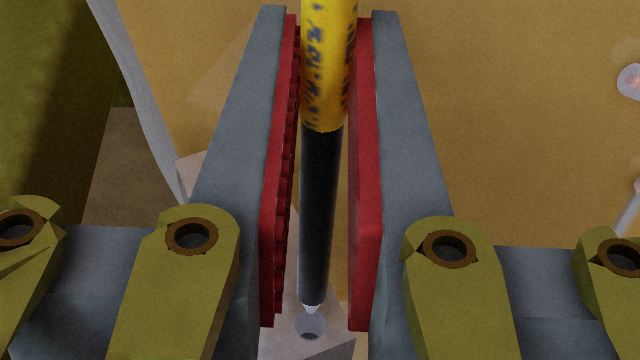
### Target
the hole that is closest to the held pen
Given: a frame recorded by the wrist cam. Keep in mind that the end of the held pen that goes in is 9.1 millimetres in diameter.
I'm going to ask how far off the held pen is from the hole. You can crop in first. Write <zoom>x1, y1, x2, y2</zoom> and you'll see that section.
<zoom>260, 240, 360, 340</zoom>
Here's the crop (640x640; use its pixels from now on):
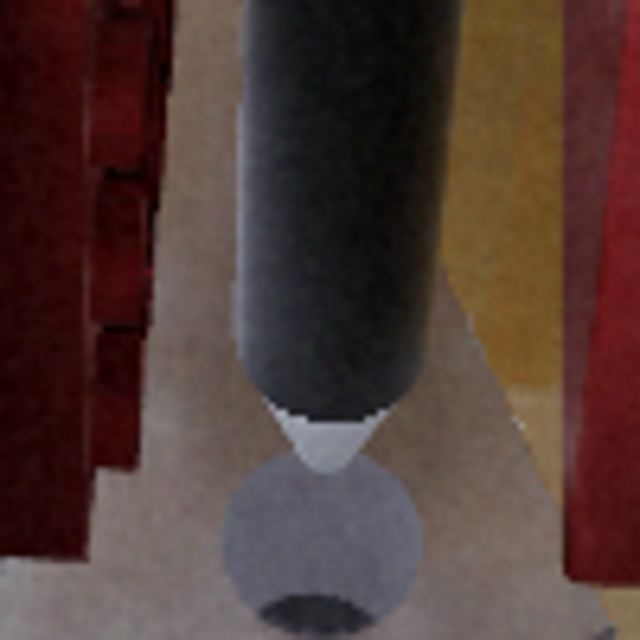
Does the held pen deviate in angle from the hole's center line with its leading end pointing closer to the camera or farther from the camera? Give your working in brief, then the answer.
If it were straight, the held pen would be seen about 22° from end-on
It's seen about 25° from end-on
Its tail end leans 25 - 22 = 3° farther from the camera, so its leading end points closer to the camera
Answer: closer
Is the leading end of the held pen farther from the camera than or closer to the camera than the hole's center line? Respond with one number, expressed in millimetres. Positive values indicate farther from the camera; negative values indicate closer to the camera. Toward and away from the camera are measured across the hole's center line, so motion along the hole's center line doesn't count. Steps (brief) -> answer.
Leading end at (325, 460), hole at (321, 541)
Gap along the axis ≈ 1.1 mm
Pushed straight in, it lands at (324, 469)
Its miss has a component of 72.0 px farther from the camera
Scale that way ≈ 19.33 px/mm
Offset = 72.0 / 19.33 = 3.7 mm
Answer: 3.7
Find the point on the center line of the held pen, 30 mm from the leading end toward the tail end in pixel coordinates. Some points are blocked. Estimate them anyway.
(343, 164)
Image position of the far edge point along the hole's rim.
(328, 445)
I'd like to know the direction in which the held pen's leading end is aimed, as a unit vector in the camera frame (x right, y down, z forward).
[-0.04, 0.58, 0.81]
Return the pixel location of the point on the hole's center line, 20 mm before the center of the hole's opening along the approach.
(332, 380)
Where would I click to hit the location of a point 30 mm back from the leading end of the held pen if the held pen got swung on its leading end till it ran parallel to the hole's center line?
(342, 200)
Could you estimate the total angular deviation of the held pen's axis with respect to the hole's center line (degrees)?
3 degrees
